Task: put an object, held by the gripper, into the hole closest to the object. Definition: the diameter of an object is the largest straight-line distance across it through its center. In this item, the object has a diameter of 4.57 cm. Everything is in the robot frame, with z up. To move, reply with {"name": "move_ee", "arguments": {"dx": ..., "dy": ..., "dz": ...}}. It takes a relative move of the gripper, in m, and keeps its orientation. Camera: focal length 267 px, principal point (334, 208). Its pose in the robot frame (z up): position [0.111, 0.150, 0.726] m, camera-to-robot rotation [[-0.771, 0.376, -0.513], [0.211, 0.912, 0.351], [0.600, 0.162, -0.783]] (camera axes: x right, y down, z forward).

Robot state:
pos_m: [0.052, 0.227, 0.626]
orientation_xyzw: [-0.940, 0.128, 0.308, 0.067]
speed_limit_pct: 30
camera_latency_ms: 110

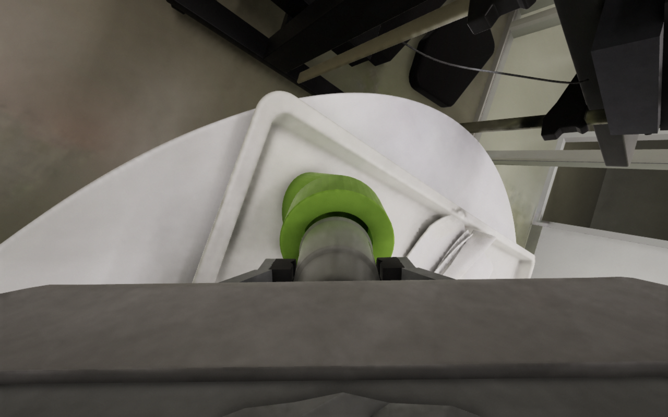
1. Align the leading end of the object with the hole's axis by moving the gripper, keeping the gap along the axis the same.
{"name": "move_ee", "arguments": {"dx": -0.001, "dy": -0.001, "dz": 0.001}}
